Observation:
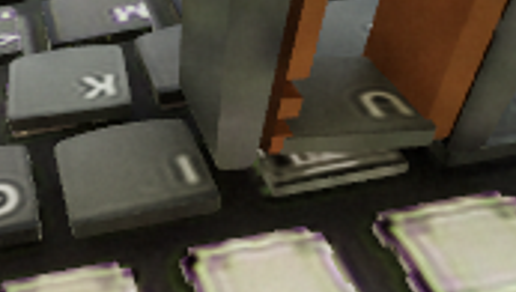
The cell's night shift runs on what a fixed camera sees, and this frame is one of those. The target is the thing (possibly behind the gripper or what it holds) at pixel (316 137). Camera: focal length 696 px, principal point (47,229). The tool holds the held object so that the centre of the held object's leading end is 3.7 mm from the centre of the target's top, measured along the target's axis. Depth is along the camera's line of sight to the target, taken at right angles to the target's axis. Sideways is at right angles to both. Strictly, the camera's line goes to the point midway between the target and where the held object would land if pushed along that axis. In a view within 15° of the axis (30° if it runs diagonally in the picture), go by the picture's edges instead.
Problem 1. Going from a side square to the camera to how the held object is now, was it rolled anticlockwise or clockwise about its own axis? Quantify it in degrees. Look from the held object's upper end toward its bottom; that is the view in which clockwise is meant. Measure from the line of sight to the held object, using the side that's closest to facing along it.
28° anticlockwise
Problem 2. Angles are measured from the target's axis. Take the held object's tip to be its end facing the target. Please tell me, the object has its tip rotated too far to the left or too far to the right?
Too far to the left.
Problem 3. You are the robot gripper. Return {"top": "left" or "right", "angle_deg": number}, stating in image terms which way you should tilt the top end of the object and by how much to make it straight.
{"top": "left", "angle_deg": 6}
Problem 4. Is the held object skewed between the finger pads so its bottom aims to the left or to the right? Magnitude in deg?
Can't tell exactly from this view: probably between 21° left and 15° right. I'd look again from closer, or from another side.
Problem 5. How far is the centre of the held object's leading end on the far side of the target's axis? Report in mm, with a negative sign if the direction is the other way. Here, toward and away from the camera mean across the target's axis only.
0.2
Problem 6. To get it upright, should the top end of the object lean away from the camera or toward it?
toward
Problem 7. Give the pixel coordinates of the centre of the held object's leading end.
(326,108)
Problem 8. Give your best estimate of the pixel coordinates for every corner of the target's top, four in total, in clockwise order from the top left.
(234,115), (352,93), (409,163), (274,188)
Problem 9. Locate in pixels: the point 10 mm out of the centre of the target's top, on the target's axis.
(327,56)
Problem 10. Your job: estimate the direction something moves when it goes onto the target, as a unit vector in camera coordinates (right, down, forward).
[0.15, 0.71, 0.68]
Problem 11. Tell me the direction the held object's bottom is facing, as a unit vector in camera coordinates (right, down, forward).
[0.02, 0.75, 0.66]
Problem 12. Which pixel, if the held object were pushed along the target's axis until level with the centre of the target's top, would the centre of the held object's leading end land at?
(322,137)
